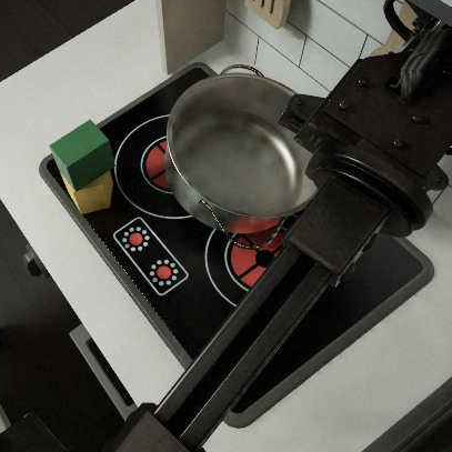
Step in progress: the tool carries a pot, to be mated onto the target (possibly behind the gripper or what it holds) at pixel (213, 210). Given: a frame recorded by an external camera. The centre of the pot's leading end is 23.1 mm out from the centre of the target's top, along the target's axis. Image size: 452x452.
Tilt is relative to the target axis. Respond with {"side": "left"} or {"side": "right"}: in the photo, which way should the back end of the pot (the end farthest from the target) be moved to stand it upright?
{"side": "left"}

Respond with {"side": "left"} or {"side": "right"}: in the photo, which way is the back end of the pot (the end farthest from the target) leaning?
{"side": "right"}

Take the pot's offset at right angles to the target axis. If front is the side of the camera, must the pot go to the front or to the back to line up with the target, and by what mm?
To the front, 21 mm.

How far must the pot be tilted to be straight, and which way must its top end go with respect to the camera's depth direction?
2 degrees, top end away from the camera

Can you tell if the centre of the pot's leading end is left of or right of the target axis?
right

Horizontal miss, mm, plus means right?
11 mm

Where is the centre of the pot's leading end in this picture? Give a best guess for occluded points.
(229, 174)

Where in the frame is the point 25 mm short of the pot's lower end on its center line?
(239, 158)

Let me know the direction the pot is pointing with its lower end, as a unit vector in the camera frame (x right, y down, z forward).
[-0.07, 0.44, 0.90]

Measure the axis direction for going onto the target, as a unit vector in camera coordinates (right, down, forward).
[0.16, 0.50, 0.85]

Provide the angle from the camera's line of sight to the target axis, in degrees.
28°

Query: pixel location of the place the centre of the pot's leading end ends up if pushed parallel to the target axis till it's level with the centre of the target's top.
(228, 188)

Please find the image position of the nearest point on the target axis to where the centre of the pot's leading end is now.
(214, 196)

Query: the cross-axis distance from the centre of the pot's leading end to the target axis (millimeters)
24 mm

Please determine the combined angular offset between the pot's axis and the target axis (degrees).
14°
